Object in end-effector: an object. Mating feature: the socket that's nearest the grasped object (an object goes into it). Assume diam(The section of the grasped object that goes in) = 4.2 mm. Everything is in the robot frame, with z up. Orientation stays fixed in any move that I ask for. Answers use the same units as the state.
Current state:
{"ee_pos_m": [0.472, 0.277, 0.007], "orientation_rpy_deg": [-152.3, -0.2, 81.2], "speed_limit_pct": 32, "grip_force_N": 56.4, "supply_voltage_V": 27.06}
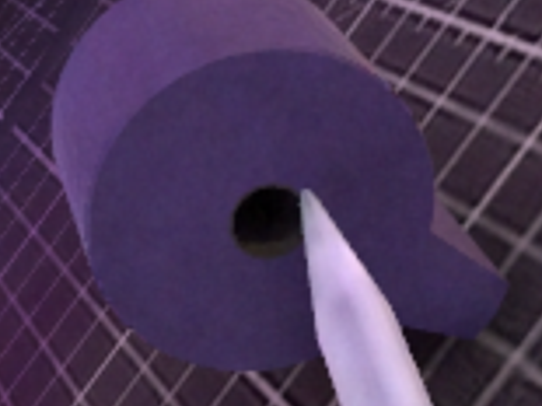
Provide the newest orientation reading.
[-152.3, -0.2, 81.2]
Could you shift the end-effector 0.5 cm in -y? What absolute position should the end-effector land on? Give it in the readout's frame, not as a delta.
[0.472, 0.272, 0.007]
